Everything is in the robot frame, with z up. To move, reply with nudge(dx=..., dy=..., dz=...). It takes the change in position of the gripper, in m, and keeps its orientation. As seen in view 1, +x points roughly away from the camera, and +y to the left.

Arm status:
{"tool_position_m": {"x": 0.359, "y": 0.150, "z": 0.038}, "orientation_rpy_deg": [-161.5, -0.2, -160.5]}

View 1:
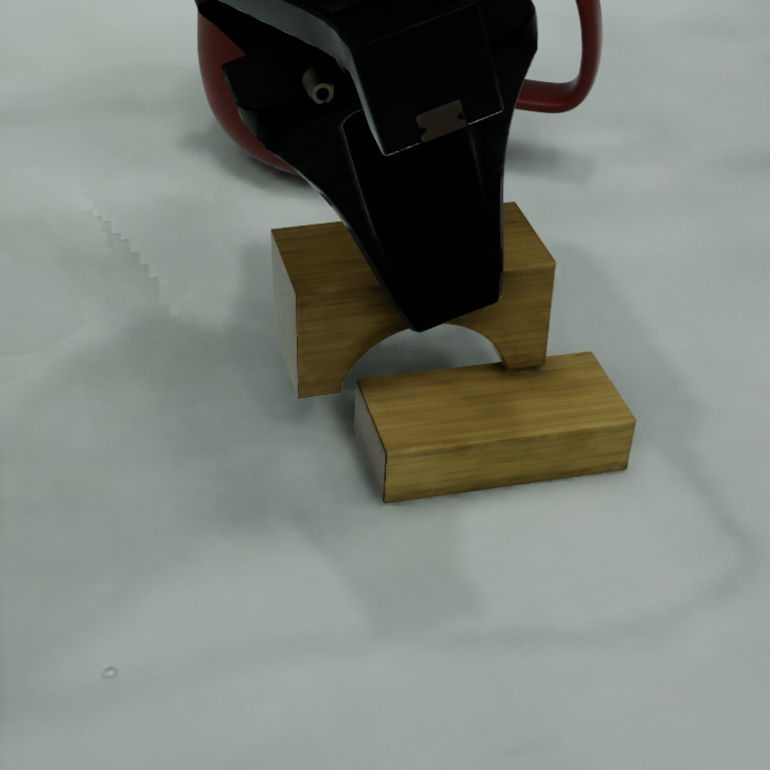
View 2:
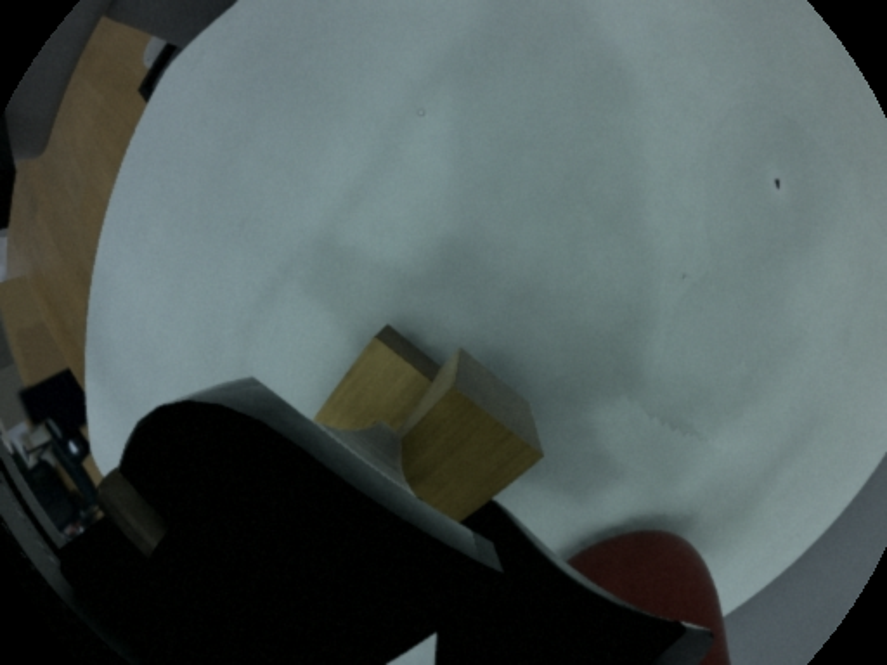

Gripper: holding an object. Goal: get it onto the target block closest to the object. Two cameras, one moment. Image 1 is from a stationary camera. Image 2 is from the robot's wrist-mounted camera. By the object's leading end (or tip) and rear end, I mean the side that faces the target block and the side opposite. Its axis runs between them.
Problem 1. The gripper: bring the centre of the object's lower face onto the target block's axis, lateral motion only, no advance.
nudge(dx=-0.016, dy=-0.021, dz=0.000)
